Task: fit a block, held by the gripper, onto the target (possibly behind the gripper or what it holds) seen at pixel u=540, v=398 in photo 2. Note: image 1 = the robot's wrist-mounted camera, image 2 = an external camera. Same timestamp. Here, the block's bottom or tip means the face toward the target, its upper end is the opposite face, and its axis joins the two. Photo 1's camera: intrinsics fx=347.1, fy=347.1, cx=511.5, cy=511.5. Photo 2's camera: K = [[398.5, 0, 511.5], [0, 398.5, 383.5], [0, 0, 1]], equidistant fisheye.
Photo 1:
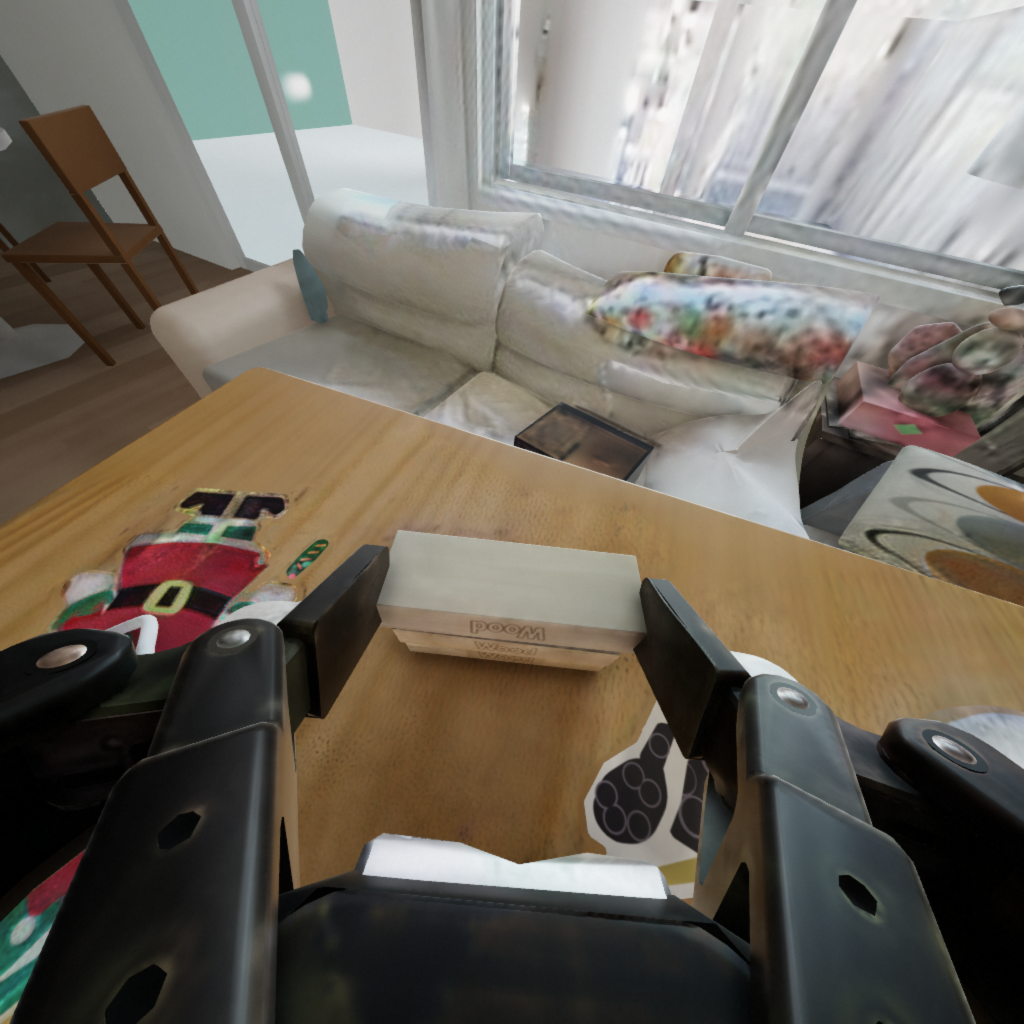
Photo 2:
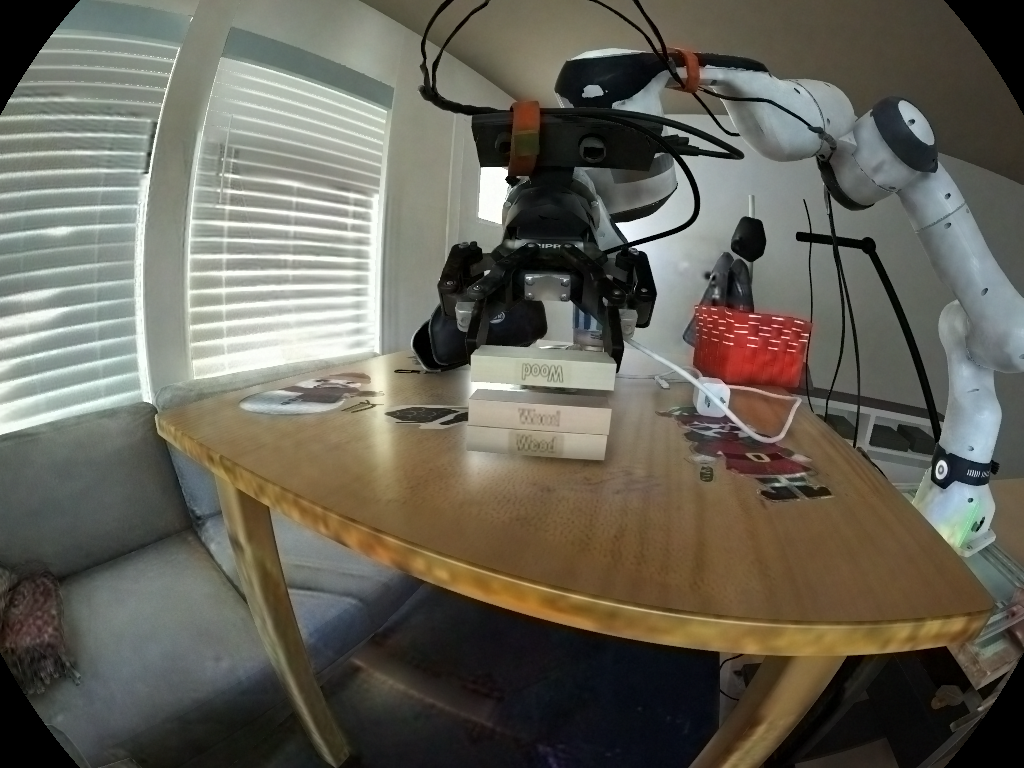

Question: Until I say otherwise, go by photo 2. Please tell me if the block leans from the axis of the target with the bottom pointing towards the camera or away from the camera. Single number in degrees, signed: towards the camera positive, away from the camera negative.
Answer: -5

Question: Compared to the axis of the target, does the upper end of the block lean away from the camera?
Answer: No

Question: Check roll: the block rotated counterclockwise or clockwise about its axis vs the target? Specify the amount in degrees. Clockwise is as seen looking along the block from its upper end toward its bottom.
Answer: Counterclockwise, 1°

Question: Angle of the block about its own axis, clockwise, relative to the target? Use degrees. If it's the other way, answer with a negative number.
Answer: -1

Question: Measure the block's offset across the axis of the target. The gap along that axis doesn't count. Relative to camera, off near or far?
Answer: Far

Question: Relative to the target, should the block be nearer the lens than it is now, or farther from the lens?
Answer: Nearer

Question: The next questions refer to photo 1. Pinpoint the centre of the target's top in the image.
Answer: [510, 606]

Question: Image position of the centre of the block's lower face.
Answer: [510, 601]

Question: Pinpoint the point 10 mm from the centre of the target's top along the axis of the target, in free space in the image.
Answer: [512, 594]

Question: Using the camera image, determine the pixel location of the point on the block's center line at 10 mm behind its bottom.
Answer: [513, 585]

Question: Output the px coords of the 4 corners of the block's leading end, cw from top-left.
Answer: [404, 555], [621, 579], [633, 654], [380, 627]

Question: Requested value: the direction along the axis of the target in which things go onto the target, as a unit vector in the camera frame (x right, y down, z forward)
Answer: [-0.07, 0.60, 0.80]

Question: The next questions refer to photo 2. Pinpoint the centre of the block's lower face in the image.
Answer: [542, 379]

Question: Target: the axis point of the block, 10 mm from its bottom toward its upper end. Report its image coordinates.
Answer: [543, 361]

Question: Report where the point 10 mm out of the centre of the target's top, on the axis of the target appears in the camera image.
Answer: [542, 380]

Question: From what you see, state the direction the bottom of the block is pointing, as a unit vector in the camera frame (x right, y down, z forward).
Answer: [-0.03, 0.95, 0.31]

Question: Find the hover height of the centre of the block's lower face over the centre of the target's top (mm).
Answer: 10.0 mm

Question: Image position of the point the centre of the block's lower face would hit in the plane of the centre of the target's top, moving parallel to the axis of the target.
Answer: [541, 396]

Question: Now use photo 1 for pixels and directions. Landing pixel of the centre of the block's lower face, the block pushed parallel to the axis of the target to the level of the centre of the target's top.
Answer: [508, 612]
